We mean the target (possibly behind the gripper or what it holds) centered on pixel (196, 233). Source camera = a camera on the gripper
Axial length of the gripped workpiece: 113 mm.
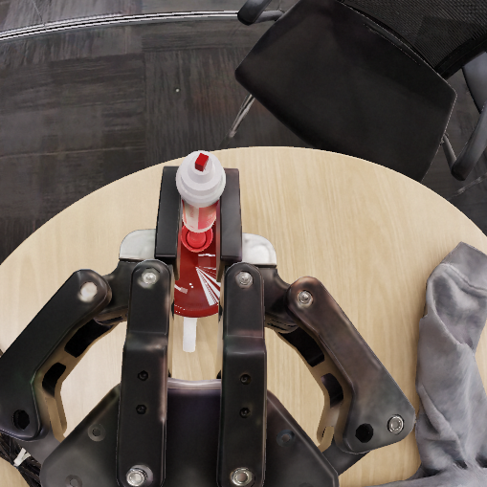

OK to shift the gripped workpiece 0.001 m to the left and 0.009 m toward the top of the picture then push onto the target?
No. That move goes the wrong way. Swing the gripped workpiece's top 4° toward the top of the picture, pivoting on its bottom. Shift the gripped workpiece 0.001 m to the left and 0.009 m toward the bottom of the picture. Then push it straight on.
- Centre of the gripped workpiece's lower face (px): [198, 216]
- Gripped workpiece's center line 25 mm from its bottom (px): [198, 209]
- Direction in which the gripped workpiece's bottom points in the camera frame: [0.00, 0.20, 0.98]
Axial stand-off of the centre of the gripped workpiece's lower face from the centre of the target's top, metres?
Can't tell exactly when looking along the axis: probably 0.000 to 0.013 m. A look from the side would settle it.
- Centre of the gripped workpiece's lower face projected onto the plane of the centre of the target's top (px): [198, 217]
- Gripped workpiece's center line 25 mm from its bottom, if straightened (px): [199, 206]
